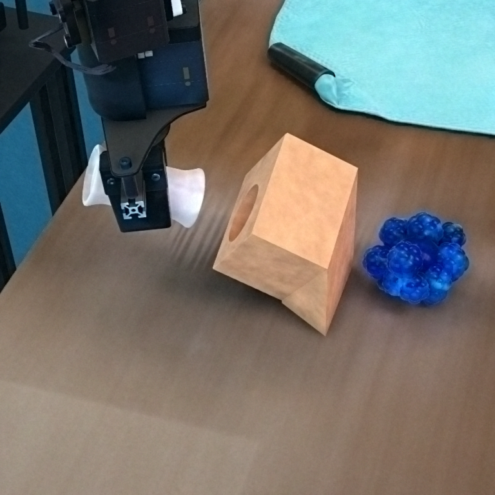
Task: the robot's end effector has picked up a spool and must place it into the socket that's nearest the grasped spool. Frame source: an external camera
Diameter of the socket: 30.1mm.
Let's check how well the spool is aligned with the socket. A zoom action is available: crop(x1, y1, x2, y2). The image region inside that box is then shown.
crop(40, 20, 340, 320)
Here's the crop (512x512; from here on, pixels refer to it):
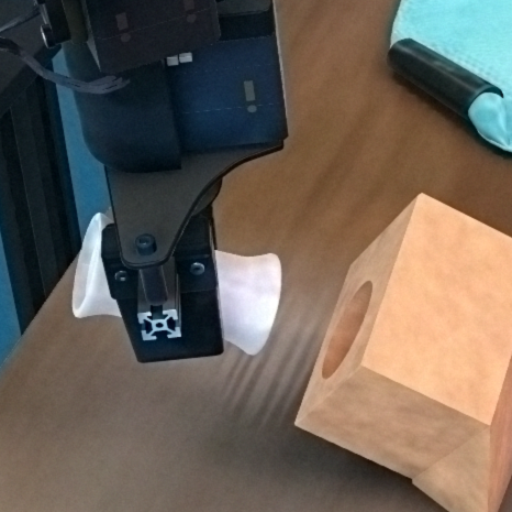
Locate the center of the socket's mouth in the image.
(346, 329)
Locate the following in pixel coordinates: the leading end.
(264, 304)
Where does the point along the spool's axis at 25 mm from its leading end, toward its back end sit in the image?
(180, 285)
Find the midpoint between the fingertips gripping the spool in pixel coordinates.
(174, 296)
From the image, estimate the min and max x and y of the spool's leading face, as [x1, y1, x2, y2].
[247, 254, 282, 355]
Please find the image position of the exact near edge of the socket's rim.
(357, 334)
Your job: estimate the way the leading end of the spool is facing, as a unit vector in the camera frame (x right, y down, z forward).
[0.93, 0.20, 0.32]
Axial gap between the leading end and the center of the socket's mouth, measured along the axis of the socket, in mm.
20.8 mm
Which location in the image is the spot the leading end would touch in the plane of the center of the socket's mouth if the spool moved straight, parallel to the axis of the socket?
(329, 335)
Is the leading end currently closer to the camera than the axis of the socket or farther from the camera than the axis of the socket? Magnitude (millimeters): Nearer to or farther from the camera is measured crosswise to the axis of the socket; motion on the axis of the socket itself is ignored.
19.6 mm farther
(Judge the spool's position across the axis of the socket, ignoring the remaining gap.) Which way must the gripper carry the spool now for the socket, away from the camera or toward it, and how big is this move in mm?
Toward the camera, 19.6 mm.
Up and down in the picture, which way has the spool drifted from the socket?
Down
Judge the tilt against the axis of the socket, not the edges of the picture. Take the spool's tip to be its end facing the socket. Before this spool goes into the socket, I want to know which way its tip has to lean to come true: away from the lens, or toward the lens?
Toward the lens
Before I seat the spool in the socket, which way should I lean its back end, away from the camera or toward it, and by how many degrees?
Away from the camera, by 7 degrees.
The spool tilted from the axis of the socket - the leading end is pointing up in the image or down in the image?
Up
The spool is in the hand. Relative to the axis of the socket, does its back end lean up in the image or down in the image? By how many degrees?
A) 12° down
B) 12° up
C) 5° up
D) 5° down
A
